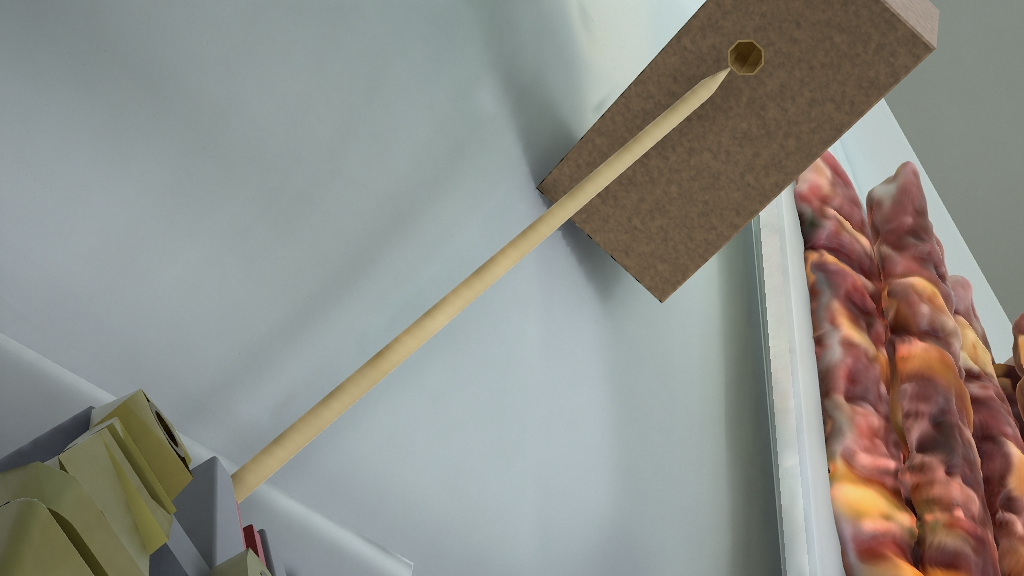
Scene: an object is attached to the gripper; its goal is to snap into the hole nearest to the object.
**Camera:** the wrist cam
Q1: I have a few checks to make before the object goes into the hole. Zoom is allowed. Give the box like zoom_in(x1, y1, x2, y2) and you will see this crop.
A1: zoom_in(680, 20, 800, 140)
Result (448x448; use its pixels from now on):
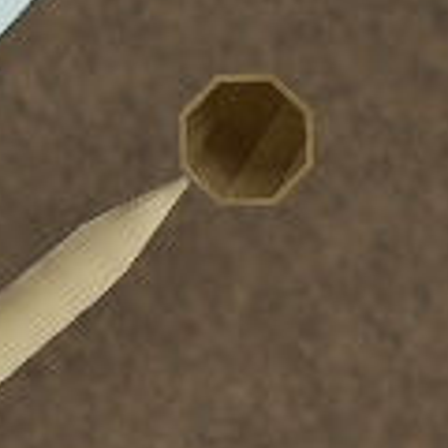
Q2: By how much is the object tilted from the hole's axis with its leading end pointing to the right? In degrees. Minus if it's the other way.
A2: 17.2
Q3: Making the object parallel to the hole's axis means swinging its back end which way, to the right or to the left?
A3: Right
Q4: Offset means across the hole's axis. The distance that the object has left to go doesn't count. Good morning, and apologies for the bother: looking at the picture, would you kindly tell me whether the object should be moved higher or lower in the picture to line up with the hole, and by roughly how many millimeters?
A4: Lower, by 0.8 mm
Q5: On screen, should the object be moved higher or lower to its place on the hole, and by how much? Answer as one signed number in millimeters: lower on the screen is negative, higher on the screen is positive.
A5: -0.8 mm
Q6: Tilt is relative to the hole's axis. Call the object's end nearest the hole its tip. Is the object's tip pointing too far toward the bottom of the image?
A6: No
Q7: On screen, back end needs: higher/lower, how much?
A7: Higher, 11.2°
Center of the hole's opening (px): (245, 140)
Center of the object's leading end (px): (184, 180)
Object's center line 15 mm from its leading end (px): (74, 274)
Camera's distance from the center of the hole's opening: 31.6 cm
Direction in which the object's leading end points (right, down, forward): [0.58, -0.51, 0.63]
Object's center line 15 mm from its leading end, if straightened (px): (144, 239)
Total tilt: 20.7°
